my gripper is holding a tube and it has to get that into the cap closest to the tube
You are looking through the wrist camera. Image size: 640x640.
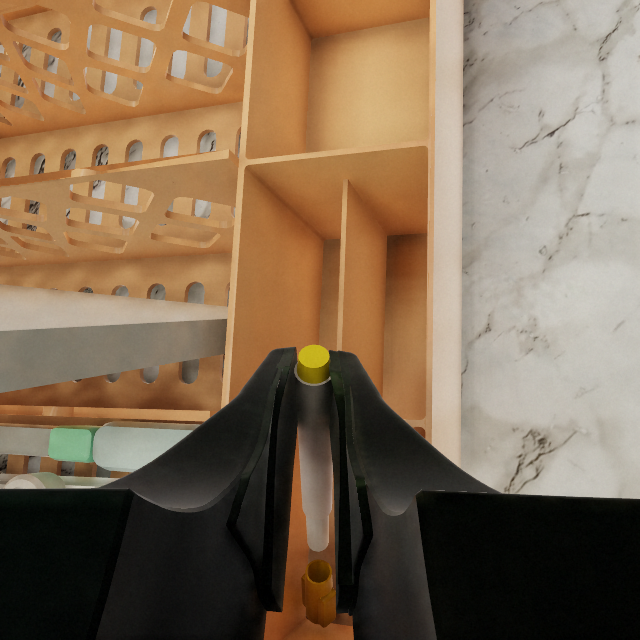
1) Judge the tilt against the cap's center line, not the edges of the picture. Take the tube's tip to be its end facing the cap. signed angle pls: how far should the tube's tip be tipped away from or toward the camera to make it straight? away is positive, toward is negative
-9°
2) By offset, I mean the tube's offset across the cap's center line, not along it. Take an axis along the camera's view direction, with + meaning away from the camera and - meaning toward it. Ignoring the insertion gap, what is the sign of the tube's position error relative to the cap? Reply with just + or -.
+
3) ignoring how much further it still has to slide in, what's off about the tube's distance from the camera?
it's too far
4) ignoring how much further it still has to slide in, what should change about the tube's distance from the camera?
make it closer
